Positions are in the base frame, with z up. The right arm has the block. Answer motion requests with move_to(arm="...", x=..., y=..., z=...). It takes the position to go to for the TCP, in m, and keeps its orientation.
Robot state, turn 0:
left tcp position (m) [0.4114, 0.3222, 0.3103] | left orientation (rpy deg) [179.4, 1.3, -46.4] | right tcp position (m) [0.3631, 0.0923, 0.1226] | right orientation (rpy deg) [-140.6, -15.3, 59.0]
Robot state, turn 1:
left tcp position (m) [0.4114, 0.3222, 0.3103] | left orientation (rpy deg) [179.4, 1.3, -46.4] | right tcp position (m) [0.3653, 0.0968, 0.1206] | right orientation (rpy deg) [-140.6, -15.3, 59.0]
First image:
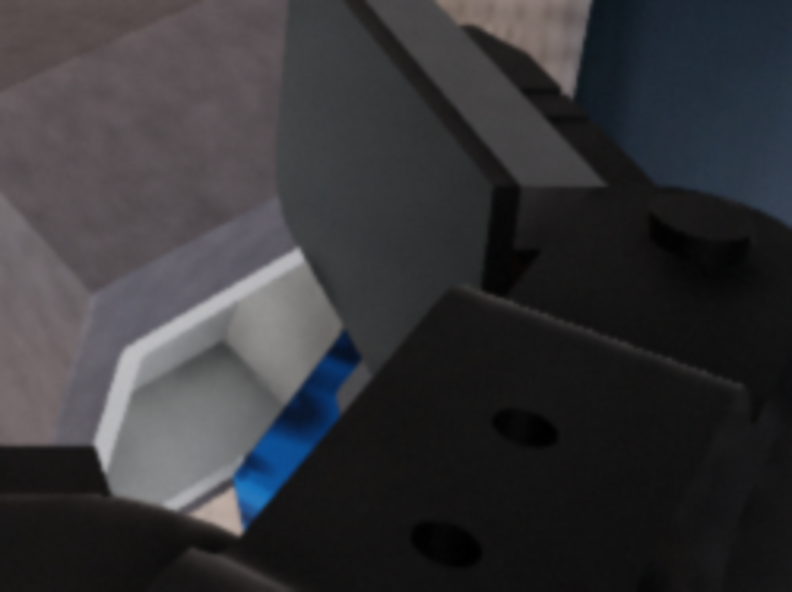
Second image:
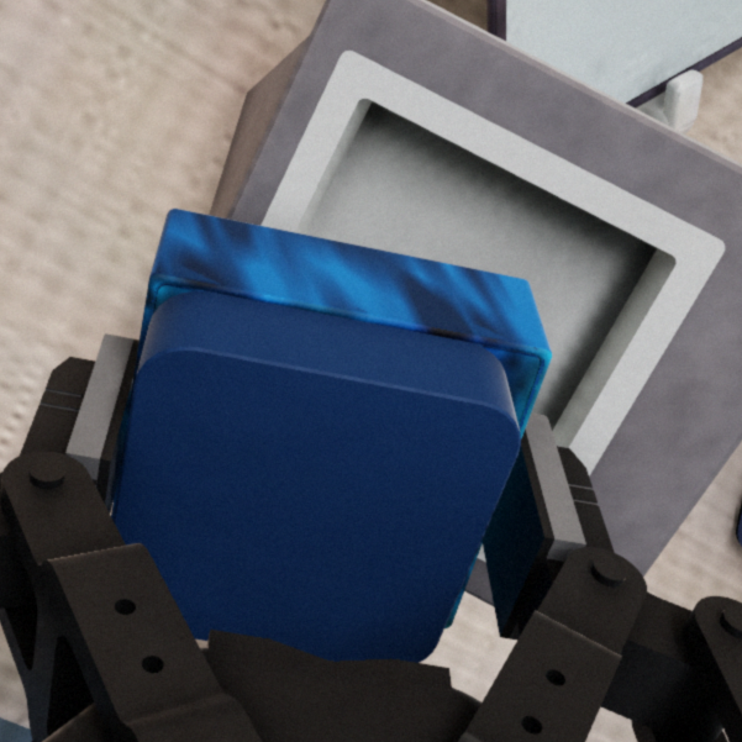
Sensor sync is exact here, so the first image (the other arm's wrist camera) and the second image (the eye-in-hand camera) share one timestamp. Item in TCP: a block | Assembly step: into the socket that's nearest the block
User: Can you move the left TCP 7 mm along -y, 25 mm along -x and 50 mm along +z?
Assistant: move_to(arm="left", x=0.3864, y=0.3152, z=0.3603)
